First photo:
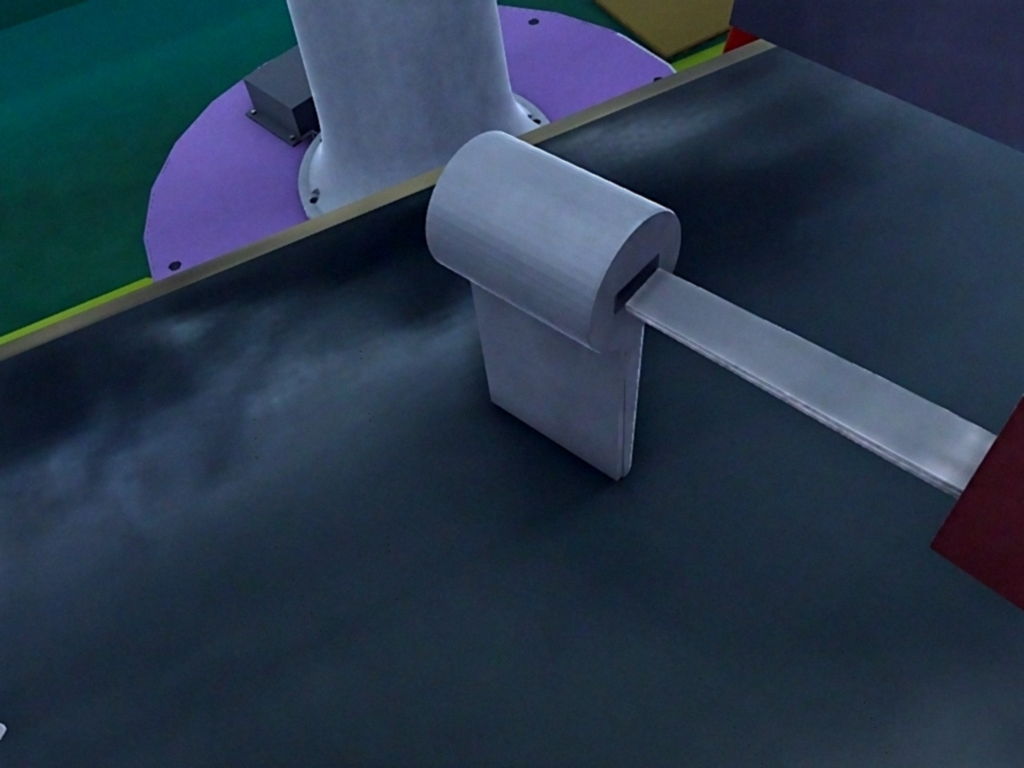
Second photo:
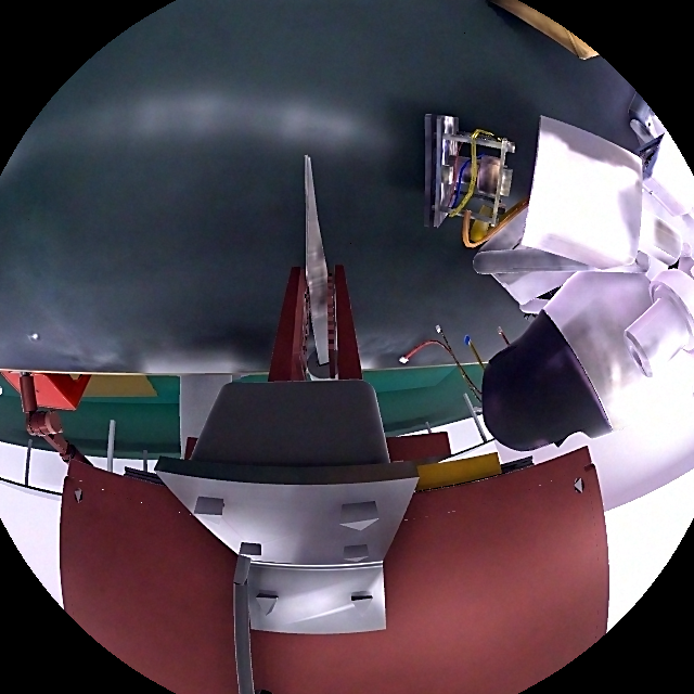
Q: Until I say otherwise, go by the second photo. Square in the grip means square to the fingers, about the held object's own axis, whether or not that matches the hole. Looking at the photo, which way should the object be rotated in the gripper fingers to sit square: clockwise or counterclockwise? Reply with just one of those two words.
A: clockwise
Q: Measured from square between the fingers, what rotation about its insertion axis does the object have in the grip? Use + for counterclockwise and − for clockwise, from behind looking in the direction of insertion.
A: 19°
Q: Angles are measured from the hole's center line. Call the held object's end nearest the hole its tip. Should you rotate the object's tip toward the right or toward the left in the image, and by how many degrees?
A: Toward the right, 4°
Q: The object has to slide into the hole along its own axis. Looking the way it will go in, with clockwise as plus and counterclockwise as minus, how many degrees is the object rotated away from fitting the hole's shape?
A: -11°
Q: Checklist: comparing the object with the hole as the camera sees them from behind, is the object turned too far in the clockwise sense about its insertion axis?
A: No
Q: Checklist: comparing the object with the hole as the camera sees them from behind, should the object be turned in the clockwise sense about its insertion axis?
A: Yes
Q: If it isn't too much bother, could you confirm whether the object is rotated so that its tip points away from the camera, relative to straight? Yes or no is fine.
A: Yes
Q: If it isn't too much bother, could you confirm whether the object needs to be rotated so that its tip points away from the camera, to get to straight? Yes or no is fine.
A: No
